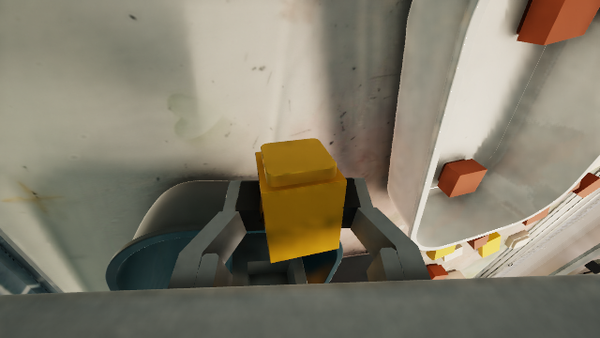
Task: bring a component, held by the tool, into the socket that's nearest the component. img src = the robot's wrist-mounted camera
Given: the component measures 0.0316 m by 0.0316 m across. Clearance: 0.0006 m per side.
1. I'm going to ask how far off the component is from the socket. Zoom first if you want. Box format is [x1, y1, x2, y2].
[160, 38, 460, 338]
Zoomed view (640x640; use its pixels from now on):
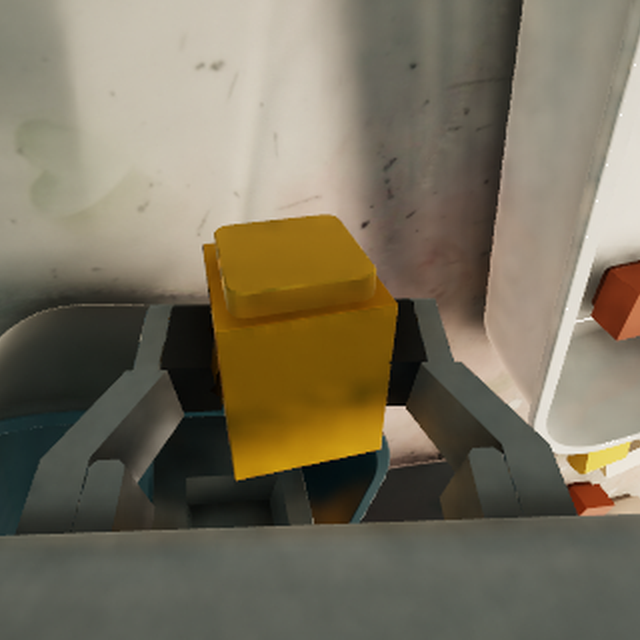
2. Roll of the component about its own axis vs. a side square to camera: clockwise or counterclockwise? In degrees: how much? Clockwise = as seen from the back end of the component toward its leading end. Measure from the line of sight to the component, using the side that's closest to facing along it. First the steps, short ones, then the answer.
Across its leading end, its midline runs from [226, 422] to [356, 397]
Square to the camera, that would run from [226, 411] to [359, 407]
So it's rolled about 12° counterclockwise
Answer: Counterclockwise, 12°
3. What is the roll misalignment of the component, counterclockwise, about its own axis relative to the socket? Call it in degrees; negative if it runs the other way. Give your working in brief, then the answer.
Across its leading end, its midline runs from [226, 422] to [356, 397]
Matched to the socket, that would run from [226, 420] to [357, 398]
So it's rolled about 1° counterclockwise
Answer: 1
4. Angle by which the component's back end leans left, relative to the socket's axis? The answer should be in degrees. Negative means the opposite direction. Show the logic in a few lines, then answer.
Leading end at [293, 409]
30 mm back along its center line: [290, 305]
If it were straight, that would be at [327, 312]
The difference has a component of 37.2 px left
At about 4.95 px/mm, that's 37.2 / 4.95 = 7.5 mm
Its back end leans asin(7.5 / 30) = 14° that way, so its leading end points right
Answer: 14
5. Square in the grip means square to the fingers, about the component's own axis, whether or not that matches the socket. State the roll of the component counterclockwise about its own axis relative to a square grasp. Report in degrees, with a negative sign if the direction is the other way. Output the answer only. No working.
12
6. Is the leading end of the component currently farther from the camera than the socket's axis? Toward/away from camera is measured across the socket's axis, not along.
No
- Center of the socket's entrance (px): [239, 521]
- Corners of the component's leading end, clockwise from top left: [219, 375], [336, 355], [381, 449], [234, 481]
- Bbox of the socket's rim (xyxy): [186, 472, 298, 583]
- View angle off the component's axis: 43°
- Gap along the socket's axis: 64.3 mm
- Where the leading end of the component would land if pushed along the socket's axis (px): [245, 542]
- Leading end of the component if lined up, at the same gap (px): [282, 387]
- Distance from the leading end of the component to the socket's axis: 6.8 mm
